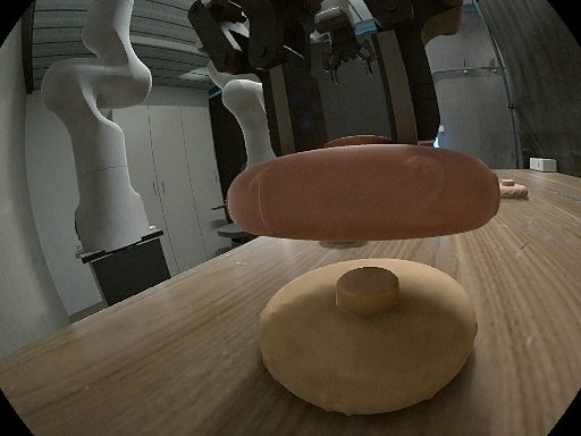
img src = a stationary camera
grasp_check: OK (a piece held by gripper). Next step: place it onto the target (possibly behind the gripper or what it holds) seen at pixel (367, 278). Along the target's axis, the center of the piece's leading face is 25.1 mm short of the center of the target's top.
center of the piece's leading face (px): [363, 223]
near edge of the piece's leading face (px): [367, 244]
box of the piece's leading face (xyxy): [239, 216, 488, 244]
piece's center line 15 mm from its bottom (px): [362, 178]
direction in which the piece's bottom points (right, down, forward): [0.04, 1.00, 0.05]
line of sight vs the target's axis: 61.4°
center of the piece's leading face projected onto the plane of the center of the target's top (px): [367, 289]
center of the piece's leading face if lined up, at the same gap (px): [363, 217]
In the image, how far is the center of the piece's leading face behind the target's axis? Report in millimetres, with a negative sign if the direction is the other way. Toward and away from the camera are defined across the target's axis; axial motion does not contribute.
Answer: -7.9
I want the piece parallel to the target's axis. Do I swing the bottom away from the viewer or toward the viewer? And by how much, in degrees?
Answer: away, 10.3°
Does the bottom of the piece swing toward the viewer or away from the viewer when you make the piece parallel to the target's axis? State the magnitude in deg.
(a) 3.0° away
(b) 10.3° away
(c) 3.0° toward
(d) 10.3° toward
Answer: b
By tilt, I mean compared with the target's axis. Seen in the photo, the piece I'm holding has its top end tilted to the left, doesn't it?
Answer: No
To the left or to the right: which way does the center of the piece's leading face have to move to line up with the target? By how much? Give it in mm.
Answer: right, 0.2 mm
